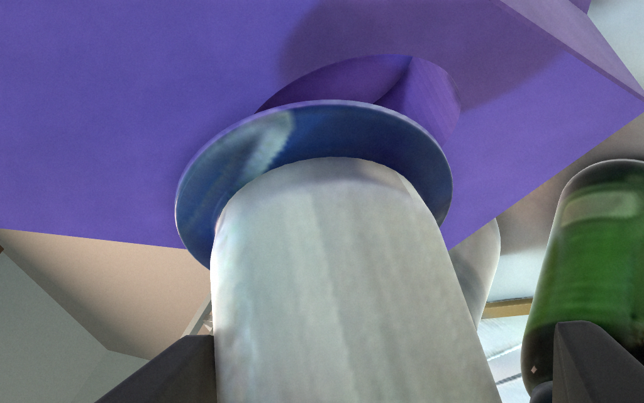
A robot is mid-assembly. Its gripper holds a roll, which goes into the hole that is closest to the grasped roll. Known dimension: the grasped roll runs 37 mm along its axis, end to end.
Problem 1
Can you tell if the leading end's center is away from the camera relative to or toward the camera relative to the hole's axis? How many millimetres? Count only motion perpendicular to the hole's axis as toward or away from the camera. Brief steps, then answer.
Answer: Leading end at (316, 205), hole at (351, 140)
Gap along the axis ≈ 12.6 mm
Pushed straight in, it lands at (286, 120)
Its miss has a component of 42.5 px toward the camera
Scale that way ≈ 4.62 px/mm
Offset = 42.5 / 4.62 = 9.2 mm
Answer: Toward, 9.2 mm
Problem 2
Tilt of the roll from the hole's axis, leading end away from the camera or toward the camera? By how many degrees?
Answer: Away, 10°
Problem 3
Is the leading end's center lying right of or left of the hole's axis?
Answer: Left
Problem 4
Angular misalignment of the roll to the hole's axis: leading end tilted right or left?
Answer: Right
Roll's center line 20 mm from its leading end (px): (353, 370)
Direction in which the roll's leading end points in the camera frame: [-0.17, -0.75, 0.64]
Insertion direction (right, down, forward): [-0.30, -0.81, 0.50]
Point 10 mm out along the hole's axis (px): (376, 201)
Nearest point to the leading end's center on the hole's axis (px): (384, 218)
